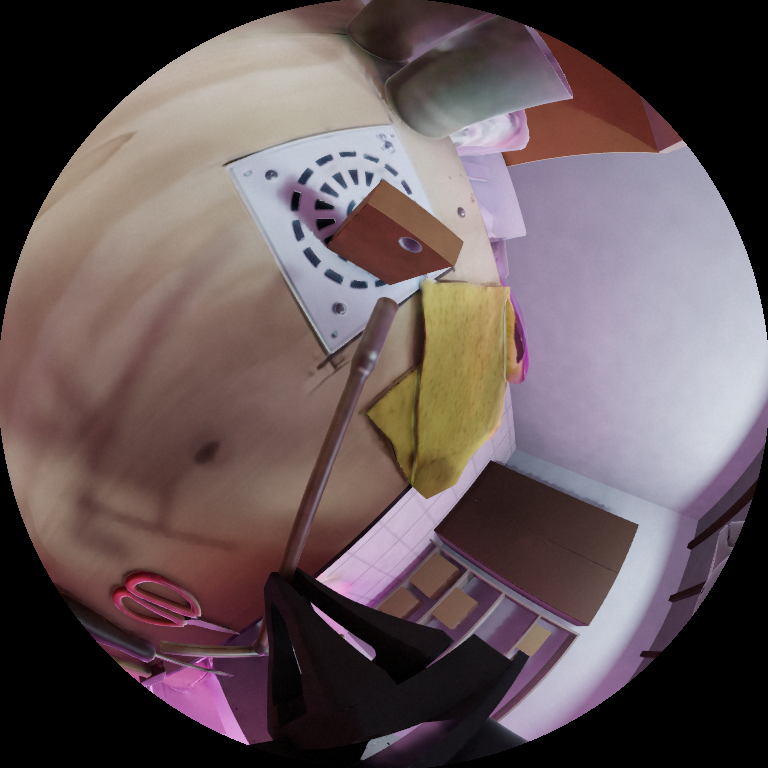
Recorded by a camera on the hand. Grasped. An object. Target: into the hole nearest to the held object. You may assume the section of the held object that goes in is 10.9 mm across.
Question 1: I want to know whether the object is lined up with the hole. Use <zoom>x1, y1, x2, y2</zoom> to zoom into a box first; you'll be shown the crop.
<zoom>300, 190, 500, 390</zoom>
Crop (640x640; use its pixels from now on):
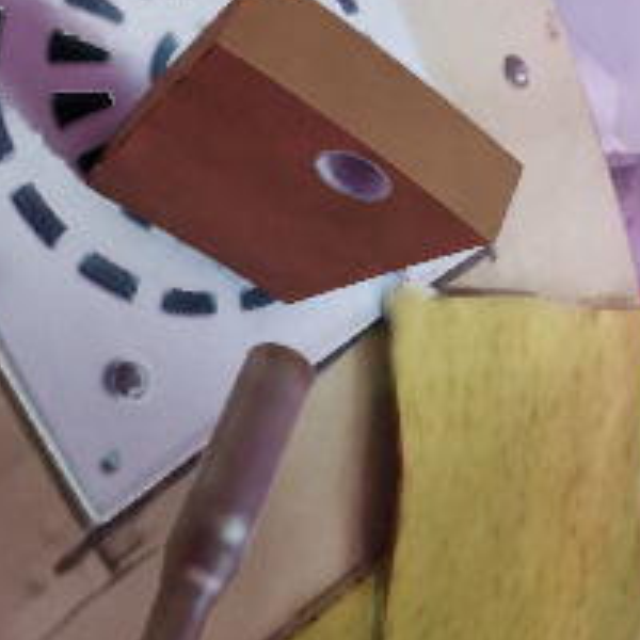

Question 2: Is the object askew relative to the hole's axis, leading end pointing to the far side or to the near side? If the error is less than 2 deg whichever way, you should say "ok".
far side

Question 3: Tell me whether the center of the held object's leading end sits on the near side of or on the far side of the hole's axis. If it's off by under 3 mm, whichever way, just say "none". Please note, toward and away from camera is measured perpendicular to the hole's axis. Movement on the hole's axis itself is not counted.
none

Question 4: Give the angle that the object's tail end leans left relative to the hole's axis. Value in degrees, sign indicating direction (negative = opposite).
-1

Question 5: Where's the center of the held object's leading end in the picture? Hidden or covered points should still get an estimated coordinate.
[283, 360]

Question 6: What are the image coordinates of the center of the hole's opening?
[352, 175]

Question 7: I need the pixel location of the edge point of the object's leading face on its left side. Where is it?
[249, 346]

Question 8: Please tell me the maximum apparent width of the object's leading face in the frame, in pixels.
73 px

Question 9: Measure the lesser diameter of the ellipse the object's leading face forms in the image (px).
34 px

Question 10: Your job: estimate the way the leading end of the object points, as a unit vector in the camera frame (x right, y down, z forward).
[0.35, -0.92, 0.19]

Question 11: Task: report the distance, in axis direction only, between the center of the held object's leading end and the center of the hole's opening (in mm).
34.6 mm

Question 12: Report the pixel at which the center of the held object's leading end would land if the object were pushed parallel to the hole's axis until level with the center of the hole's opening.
[365, 182]

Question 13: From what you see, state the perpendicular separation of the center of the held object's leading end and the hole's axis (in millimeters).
2.4 mm
